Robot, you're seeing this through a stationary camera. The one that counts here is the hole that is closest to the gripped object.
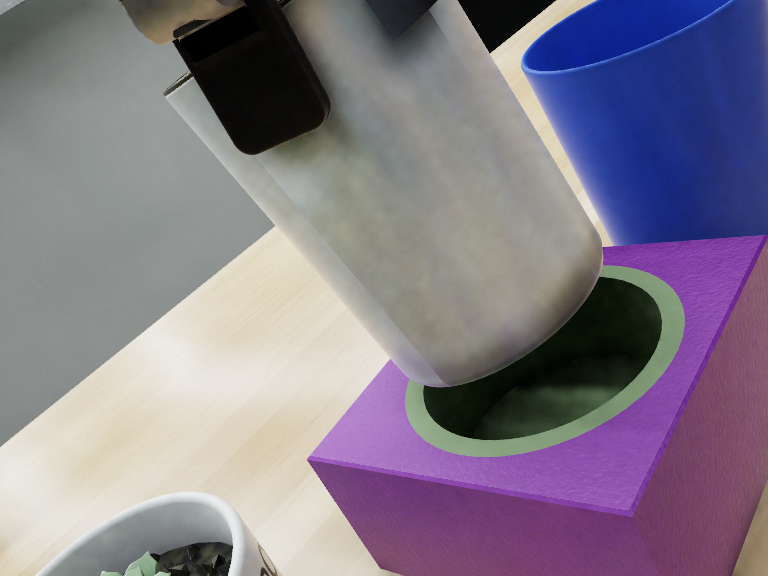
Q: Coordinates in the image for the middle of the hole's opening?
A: (536, 350)

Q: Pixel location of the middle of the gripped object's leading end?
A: (502, 308)

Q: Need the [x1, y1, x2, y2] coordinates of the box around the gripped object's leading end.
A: [408, 234, 605, 390]

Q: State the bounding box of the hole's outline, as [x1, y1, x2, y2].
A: [423, 276, 661, 439]

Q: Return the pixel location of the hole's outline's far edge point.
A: (509, 296)

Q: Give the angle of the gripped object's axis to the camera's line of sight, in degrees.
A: 64 degrees

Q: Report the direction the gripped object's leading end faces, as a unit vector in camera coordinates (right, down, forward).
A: [0.58, 0.74, 0.34]

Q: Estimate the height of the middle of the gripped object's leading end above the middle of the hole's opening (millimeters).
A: 11 mm

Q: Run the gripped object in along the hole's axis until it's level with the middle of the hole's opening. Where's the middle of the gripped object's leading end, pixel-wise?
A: (516, 337)

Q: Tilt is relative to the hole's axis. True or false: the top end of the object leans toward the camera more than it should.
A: False

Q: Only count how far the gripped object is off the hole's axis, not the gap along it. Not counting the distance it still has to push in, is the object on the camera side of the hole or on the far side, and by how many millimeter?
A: On the far side, 10 mm.

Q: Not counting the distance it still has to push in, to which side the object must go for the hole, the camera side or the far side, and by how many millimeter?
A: To the camera side, 10 mm.

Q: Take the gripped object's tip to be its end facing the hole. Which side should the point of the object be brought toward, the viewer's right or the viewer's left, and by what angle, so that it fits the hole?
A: The viewer's left, 9°

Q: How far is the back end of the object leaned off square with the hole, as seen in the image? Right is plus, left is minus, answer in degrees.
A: -9°

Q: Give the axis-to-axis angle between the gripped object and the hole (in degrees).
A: 10 degrees
